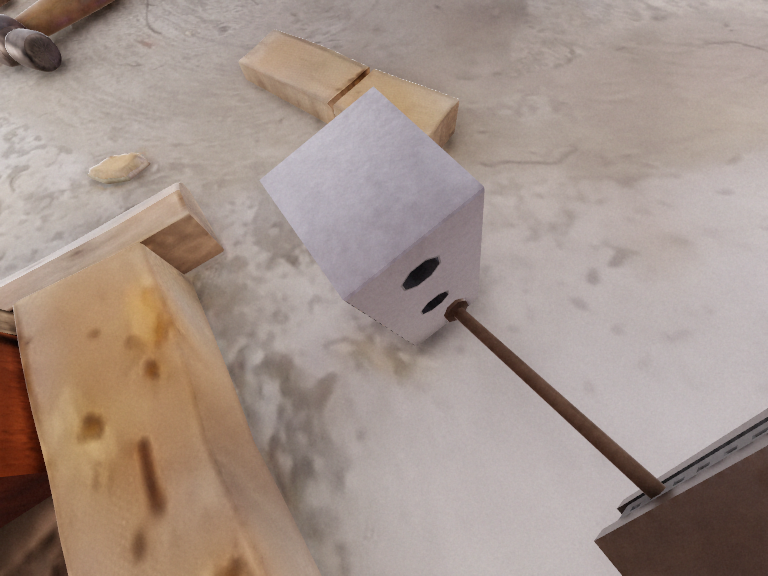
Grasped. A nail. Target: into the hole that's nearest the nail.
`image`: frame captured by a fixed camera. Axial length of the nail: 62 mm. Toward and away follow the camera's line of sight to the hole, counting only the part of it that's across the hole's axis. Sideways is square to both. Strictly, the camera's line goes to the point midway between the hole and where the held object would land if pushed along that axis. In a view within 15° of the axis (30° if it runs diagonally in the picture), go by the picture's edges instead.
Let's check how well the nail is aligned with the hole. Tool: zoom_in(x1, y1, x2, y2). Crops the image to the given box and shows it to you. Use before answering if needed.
zoom_in(340, 210, 550, 420)
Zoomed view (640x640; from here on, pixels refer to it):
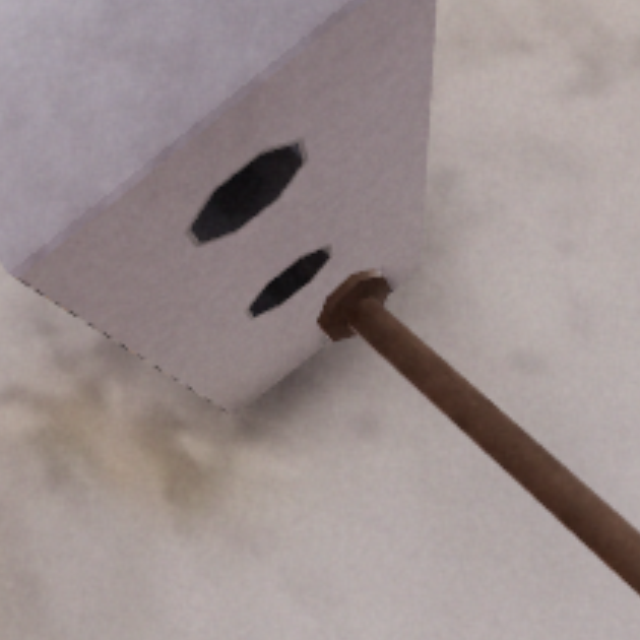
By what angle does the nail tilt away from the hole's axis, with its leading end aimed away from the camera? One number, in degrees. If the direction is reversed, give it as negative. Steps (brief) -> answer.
If it were straight, the nail would be seen about 79° from end-on
It's seen about 62° from end-on
Its back end leans 79 - 62 = 17° towards the camera, so its leading end points away from the camera
Answer: +17
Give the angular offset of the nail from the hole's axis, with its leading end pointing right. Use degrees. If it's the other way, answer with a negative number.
-6
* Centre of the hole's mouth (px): [248, 194]
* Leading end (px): [349, 302]
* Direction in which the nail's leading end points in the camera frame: [-0.53, -0.56, 0.63]
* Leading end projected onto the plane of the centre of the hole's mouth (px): [253, 190]
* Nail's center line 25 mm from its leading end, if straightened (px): [588, 580]
